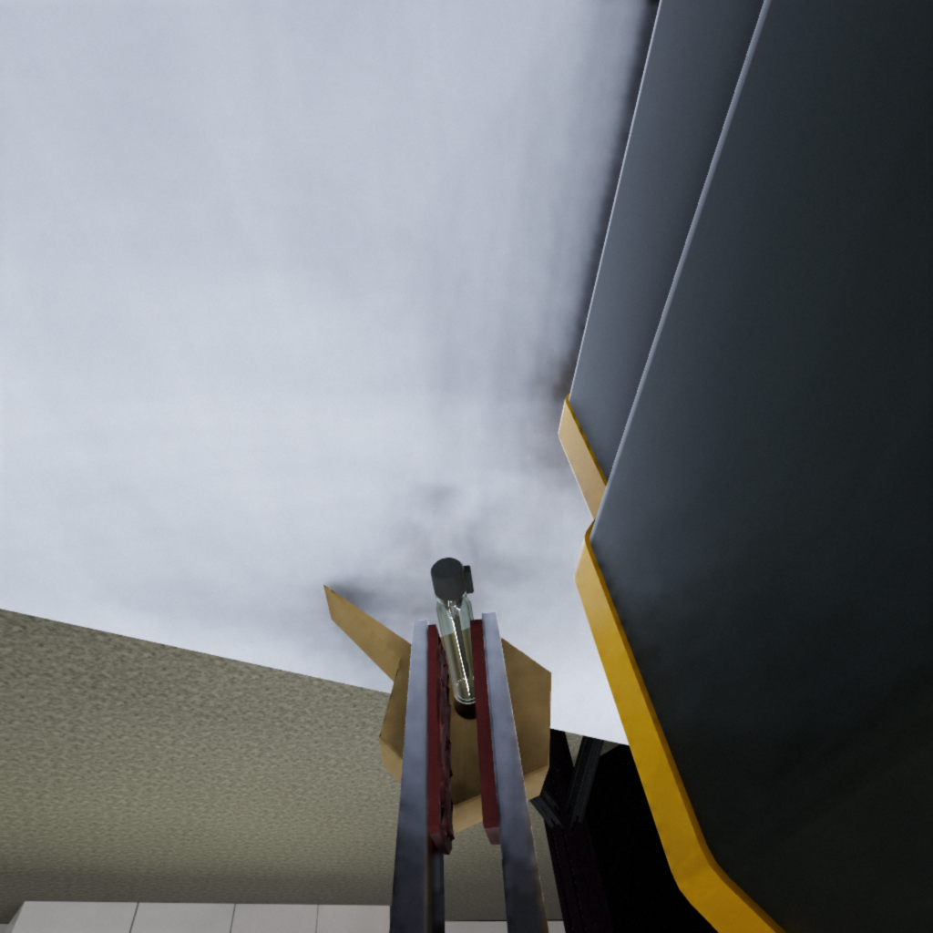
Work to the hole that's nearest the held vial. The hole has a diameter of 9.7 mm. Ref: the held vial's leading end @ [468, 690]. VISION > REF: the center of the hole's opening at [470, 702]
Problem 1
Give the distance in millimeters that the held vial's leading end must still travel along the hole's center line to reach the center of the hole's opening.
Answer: 7.9 mm

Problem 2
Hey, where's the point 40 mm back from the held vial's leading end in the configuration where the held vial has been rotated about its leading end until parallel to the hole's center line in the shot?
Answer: [474, 607]

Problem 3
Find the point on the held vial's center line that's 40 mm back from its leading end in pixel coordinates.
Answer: [450, 590]

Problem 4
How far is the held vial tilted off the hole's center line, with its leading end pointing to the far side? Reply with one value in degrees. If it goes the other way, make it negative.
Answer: -7

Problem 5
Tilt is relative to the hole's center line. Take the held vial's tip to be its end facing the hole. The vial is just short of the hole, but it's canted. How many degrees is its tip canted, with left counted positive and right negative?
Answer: -9°

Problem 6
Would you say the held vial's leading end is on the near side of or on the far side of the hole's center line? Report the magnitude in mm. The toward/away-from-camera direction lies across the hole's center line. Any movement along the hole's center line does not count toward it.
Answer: Near side, 0.5 mm

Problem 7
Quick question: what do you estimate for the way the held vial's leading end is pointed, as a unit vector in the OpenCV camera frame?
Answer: [0.11, 0.84, 0.53]

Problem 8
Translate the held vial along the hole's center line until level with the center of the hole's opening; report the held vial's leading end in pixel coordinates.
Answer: [467, 704]
